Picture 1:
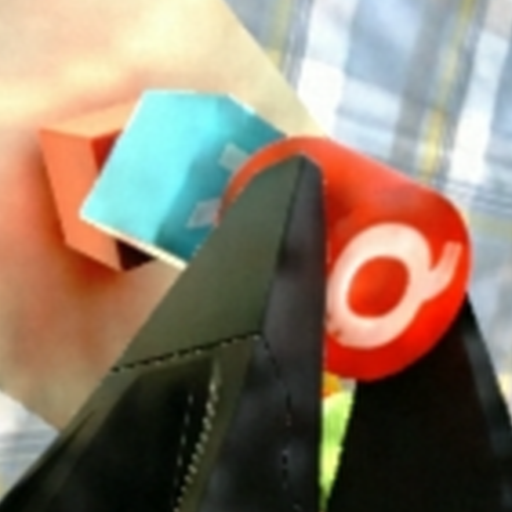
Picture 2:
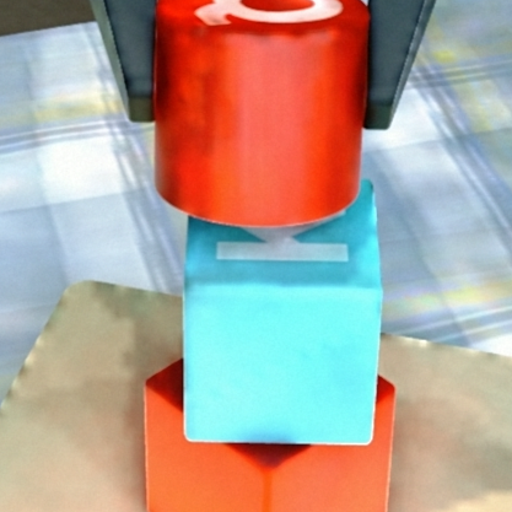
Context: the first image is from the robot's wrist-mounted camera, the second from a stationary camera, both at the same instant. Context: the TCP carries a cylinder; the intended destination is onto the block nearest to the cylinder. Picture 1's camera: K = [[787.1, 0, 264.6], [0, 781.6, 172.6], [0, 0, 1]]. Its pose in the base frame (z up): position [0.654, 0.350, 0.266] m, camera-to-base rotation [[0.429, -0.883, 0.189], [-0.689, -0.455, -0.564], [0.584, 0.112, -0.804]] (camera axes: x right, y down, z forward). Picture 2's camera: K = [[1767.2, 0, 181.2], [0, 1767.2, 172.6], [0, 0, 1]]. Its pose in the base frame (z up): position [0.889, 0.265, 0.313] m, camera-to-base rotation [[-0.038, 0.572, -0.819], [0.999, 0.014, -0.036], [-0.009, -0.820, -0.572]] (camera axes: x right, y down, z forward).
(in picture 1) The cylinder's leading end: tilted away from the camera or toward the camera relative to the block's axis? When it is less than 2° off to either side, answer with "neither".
away
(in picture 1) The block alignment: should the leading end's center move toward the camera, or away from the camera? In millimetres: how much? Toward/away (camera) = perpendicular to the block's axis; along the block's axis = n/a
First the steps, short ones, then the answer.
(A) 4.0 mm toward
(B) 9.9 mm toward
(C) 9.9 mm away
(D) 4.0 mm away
Picture 1: leading end at (292, 219), block at (249, 203)
Picture 2: leading end at (256, 187), block at (282, 230)
Let g be the gap along the axis, d the offset away from picture 1's camera, and s the offset downward in picture 1
s ≈ 0.8 mm
In picture 1 it looks 7.9 mm out along the axis: 0.59 g + 0.81 d = 7.9
In picture 2 it looks 6.2 mm out along the axis: 0.8 g - 0.16 d + 0.58 s = 6.2
Solving: g = 8.0 mm, d = 4.0 mm
So: A
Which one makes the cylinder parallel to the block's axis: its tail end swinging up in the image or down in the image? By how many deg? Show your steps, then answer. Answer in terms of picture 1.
Leading end at (292, 219)
20 mm back along its center line: (358, 264)
If it were straight, that would be at (373, 239)
The difference has a component of 27.8 px down in the image
At about 6.58 px/mm, that's 27.8 / 6.58 = 4.2 mm
Its tail end leans asin(4.2 / 20) = 12° that way, so its leading end points up in the image
So: up, 12°
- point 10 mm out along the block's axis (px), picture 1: (283, 212)
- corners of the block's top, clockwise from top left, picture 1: (227, 90), (336, 168), (270, 308), (148, 244)
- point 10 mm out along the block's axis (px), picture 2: (283, 176)
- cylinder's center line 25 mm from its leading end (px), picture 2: (261, 26)
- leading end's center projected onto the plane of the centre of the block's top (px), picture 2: (255, 230)
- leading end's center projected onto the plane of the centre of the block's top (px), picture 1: (265, 212)
